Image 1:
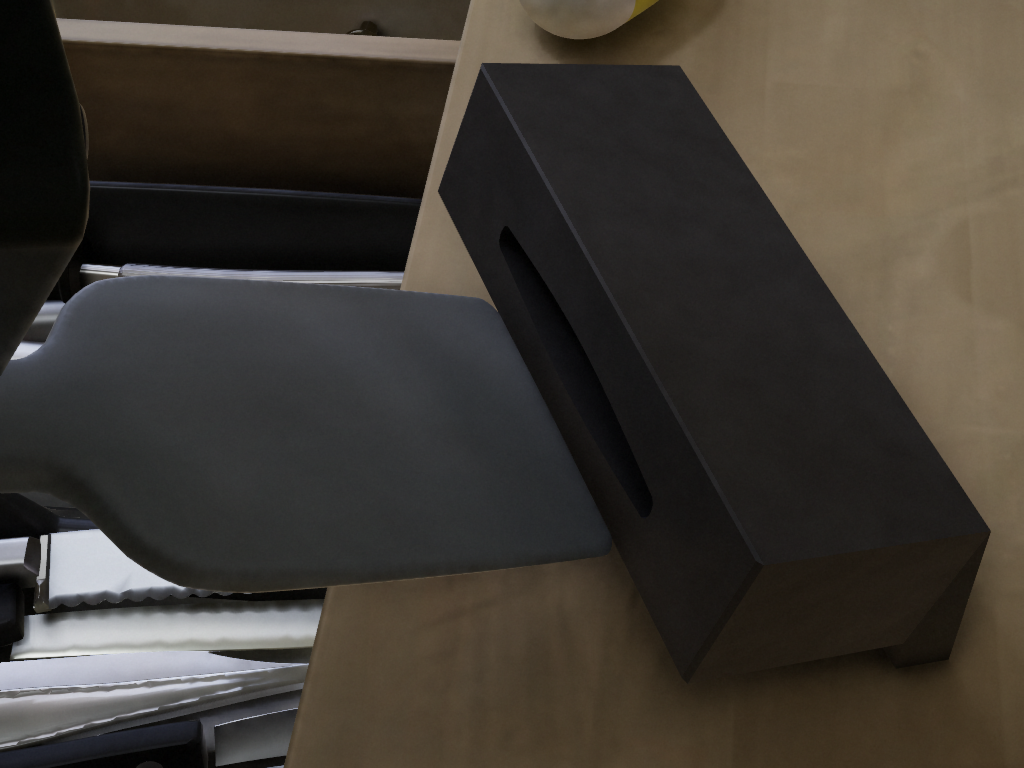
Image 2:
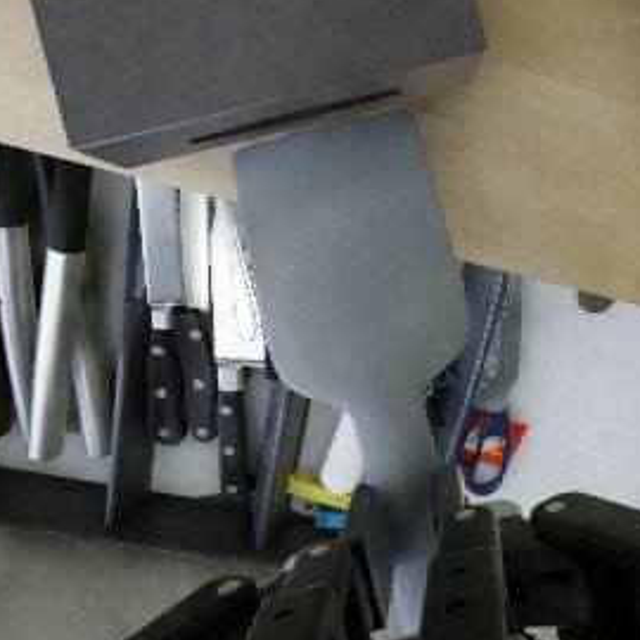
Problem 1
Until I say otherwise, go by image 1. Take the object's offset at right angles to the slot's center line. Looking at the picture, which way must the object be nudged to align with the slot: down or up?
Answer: Up
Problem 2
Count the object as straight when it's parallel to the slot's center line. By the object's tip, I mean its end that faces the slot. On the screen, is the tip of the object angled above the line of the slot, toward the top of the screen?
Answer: No
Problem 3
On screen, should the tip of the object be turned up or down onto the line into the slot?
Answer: up
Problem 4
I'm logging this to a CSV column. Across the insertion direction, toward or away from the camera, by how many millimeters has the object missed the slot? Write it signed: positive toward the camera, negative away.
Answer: -3
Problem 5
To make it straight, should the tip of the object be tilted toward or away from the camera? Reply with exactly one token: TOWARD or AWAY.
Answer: TOWARD
